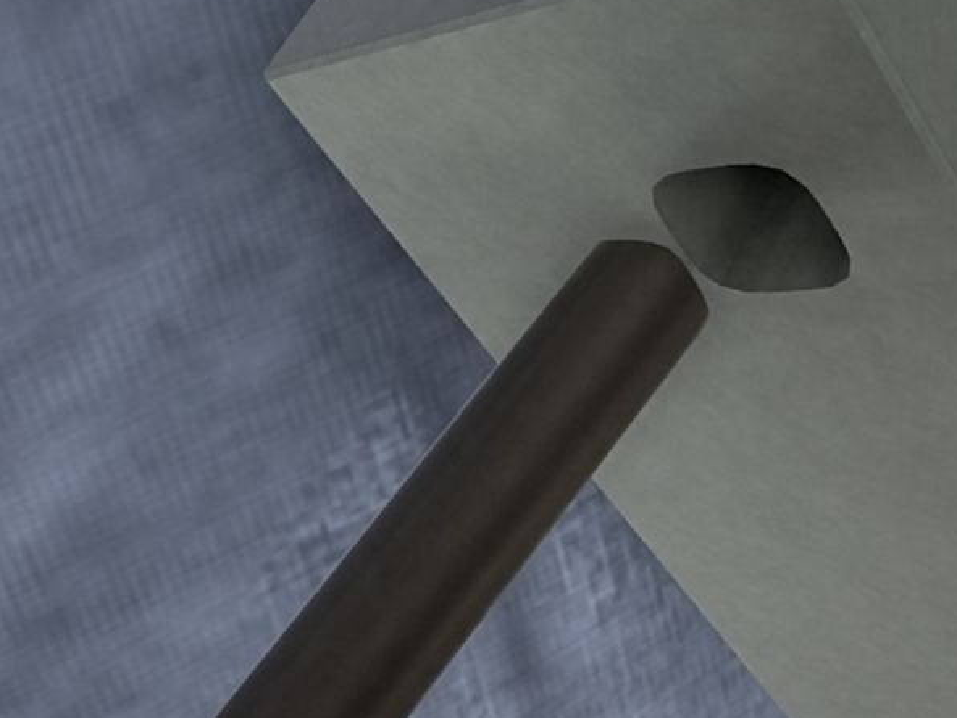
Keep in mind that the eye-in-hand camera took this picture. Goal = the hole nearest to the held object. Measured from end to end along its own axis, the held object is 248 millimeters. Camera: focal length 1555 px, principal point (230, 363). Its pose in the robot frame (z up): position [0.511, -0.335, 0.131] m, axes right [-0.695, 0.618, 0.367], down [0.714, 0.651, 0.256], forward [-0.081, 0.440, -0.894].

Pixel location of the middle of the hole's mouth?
(749, 231)
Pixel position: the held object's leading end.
(657, 274)
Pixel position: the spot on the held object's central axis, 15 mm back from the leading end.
(498, 477)
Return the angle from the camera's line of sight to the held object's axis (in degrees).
59
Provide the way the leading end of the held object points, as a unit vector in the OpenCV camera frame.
[0.63, -0.71, 0.32]
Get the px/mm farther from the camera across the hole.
11.4
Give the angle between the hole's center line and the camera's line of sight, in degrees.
52
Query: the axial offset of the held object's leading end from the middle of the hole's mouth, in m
0.0054
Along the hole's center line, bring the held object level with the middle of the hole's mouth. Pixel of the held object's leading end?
(695, 202)
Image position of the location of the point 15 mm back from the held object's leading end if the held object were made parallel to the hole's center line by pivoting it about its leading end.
(539, 494)
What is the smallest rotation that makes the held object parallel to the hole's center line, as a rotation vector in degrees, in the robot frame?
[-1, -8, 4]
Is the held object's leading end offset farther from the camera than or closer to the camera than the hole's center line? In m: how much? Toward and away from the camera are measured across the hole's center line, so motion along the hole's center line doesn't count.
0.0004 m closer
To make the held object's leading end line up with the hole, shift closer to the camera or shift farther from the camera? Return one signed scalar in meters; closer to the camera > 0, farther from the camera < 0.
-0.0004
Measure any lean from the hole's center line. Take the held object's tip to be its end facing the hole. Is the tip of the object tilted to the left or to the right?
The tip is tilted to the right.
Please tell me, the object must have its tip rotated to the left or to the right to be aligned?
To the left.
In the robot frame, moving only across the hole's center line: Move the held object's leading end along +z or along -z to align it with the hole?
+z
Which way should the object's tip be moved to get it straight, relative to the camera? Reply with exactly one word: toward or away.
away
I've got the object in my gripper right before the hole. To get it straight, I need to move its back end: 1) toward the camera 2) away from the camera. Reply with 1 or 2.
1
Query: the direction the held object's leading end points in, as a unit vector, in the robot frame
[-0.97, 0.07, -0.24]
